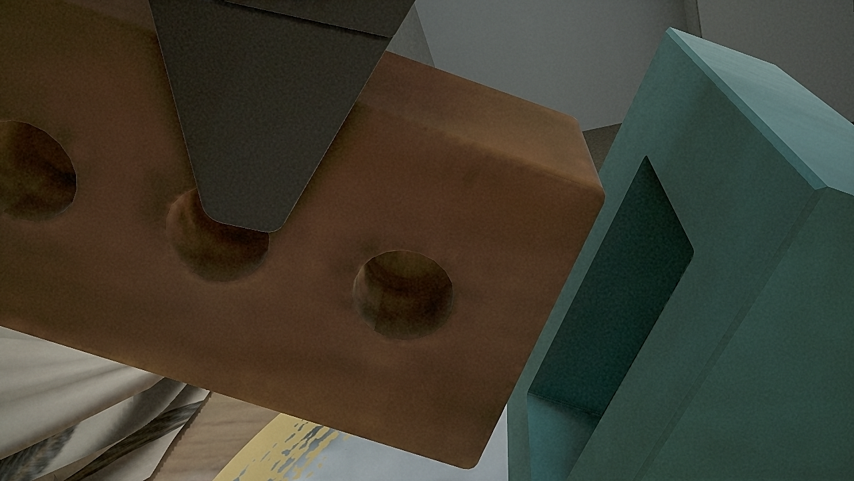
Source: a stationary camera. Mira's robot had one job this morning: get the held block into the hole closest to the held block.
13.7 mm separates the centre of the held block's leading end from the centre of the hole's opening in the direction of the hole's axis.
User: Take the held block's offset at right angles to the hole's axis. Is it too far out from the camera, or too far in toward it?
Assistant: Too far in toward the camera, 2.9 mm.

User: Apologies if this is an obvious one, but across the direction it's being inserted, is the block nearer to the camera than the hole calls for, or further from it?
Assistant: nearer

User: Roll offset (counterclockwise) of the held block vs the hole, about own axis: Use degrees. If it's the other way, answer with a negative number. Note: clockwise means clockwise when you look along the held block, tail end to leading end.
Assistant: +1

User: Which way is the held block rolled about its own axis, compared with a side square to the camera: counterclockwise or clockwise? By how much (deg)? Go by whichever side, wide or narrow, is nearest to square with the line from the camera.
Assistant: 27° clockwise

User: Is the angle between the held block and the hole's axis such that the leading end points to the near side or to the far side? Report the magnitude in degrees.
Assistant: 0°

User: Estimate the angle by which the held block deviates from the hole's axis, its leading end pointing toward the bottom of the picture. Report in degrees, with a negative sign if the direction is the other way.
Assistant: 0

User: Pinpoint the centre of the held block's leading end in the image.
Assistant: (529, 291)

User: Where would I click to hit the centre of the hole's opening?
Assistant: (591, 339)

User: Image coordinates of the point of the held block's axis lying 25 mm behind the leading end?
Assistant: (390, 245)

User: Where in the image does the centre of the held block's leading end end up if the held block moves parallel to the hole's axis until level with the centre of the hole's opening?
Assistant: (604, 316)
